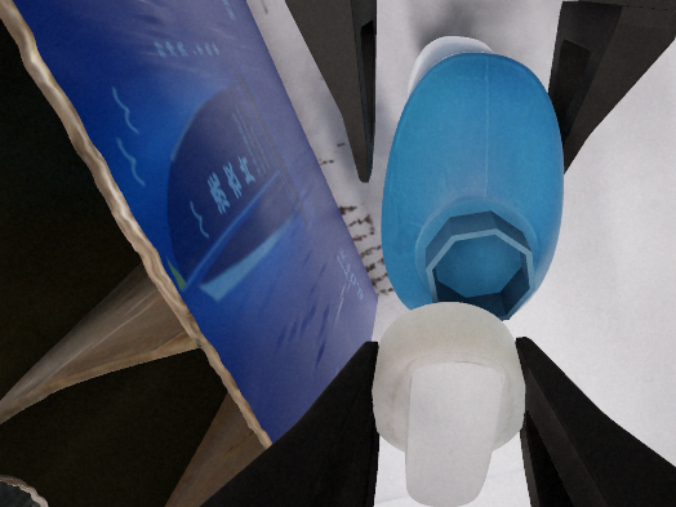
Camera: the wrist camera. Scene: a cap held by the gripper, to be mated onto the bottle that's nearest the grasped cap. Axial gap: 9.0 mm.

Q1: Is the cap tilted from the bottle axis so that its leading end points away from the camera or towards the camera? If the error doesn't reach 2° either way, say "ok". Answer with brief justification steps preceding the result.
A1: If it were straight, the cap would be seen about 39° from end-on
It's seen about 45° from end-on
Its rear end leans 45 - 39 = 6° away from the camera, so its leading end points towards the camera
Answer: Towards

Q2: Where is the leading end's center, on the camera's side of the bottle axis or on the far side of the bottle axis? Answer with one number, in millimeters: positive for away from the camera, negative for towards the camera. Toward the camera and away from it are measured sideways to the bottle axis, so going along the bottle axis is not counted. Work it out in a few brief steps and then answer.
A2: Leading end at [447, 357], bottle at [481, 279]
Gap along the axis ≈ 9.0 mm
Pushed straight on, it lands at [445, 332]
Its miss has a component of 48.4 px away from the camera
Scale that way ≈ 3.56 px/mm
Offset = 48.4 / 3.56 = 13.6 mm
Answer: 13.6
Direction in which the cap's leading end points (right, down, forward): [-0.02, -0.44, 0.90]
